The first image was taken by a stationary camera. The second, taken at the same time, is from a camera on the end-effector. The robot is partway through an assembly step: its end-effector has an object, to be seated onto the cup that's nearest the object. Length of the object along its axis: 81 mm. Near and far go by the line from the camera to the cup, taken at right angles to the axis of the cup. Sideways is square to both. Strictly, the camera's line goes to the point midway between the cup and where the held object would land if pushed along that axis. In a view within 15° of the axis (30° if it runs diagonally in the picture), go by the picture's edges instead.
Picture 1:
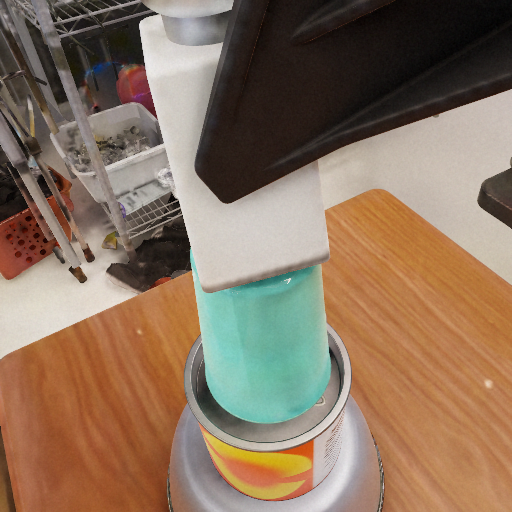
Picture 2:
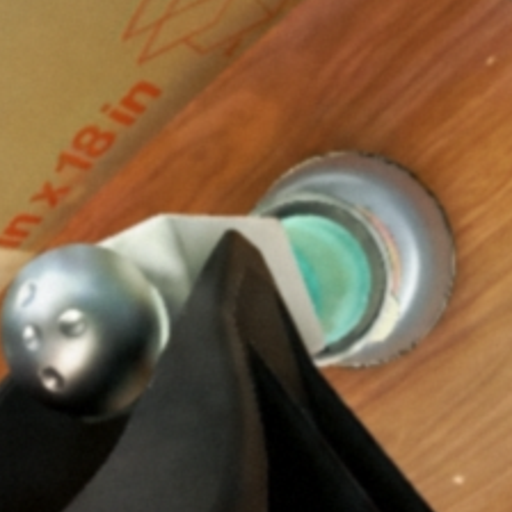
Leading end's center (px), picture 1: (253, 235)
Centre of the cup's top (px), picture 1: (254, 242)
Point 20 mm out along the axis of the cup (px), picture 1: (247, 188)
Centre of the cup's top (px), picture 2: (246, 303)
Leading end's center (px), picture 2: (242, 305)
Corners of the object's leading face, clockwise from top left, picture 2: (163, 265), (280, 215), (329, 347), (206, 388)
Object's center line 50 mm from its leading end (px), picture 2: (144, 321)
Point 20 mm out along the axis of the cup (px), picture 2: (218, 312)
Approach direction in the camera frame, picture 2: [0.37, 0.01, 0.93]
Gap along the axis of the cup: 3.0 mm
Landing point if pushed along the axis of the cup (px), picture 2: (246, 304)
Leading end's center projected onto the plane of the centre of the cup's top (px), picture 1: (254, 242)
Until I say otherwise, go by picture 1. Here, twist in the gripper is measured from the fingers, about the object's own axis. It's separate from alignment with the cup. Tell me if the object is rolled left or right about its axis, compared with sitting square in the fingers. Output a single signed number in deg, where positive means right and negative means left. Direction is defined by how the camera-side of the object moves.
-1
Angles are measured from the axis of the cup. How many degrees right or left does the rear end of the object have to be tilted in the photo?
3° right.
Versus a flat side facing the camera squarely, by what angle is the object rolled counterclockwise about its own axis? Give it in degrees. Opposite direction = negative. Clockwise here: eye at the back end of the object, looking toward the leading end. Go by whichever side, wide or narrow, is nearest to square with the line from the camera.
5
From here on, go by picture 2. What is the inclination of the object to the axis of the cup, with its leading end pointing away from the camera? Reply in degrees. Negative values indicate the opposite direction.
0
